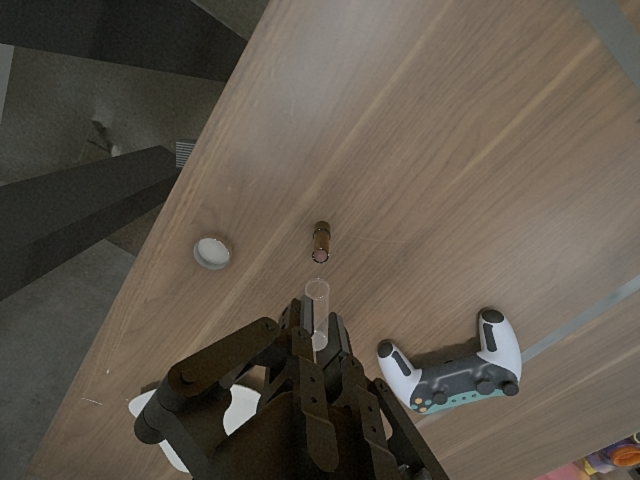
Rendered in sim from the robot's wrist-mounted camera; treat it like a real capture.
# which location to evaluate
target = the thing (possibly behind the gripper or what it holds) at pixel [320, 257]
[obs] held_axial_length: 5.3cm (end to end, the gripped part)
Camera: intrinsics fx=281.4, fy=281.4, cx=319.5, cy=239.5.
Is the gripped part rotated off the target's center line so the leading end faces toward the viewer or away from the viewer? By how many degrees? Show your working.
If it were straight, the gripped part would be seen about 36° from end-on
It's seen about 36° from end-on
Its back end leans 36 - 36 = 0°
Final answer: 0°

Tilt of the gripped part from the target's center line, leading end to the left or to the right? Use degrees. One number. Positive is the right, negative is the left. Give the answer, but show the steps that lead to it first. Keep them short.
Leading end at [317, 288]
50 mm back along its center line: [313, 338]
If it were straight, that would be at [314, 337]
The difference has a component of 0.6 px to the left
At about 1.67 px/mm, that's 0.6 / 1.67 = 0.4 mm
Its back end leans asin(0.4 / 50) = 0° that way
Final answer: 0

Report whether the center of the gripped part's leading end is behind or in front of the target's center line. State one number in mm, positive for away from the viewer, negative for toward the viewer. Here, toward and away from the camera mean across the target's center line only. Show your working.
Leading end at [317, 288], target at [320, 257]
Gap along the axis ≈ 33.8 mm
Pushed straight on, it lands at [319, 264]
Its miss has a component of 7.0 px away from the viewer
Scale that way ≈ 1.0 px/mm
Offset = 7.0 / 1.0 = 7.0 mm
Final answer: 7.0

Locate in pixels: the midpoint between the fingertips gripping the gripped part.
[314, 321]

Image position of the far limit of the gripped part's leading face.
[316, 297]

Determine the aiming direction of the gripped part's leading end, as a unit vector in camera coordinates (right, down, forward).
[0.04, -0.45, 0.89]

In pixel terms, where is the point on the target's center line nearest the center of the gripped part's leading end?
[318, 280]

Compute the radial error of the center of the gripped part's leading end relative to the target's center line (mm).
7.0 mm
